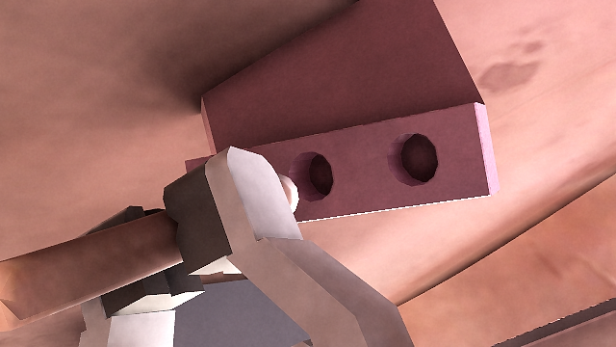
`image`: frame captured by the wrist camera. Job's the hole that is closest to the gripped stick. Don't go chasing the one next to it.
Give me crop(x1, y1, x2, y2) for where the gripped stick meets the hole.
crop(230, 110, 370, 250)
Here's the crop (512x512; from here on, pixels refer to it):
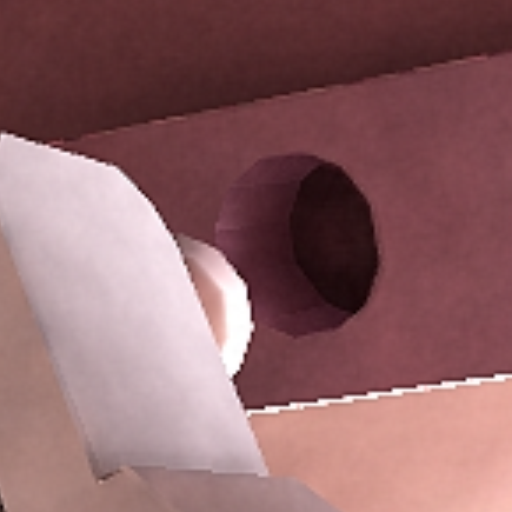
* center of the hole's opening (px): (297, 244)
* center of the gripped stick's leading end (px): (175, 318)
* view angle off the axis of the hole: 23°
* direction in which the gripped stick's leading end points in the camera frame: [0.34, -0.04, 0.94]
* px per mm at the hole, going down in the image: 12.9
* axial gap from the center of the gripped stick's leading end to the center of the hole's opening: 16 mm
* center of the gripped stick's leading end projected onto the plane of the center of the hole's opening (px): (266, 298)
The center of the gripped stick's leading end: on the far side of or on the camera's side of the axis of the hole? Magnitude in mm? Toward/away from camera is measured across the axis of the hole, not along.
far side, 3 mm
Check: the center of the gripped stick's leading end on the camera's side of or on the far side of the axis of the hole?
far side
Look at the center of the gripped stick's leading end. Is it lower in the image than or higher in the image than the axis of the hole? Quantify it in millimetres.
lower, 4 mm
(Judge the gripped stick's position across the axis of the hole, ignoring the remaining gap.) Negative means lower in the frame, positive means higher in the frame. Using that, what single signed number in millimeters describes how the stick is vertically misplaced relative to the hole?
-4 mm
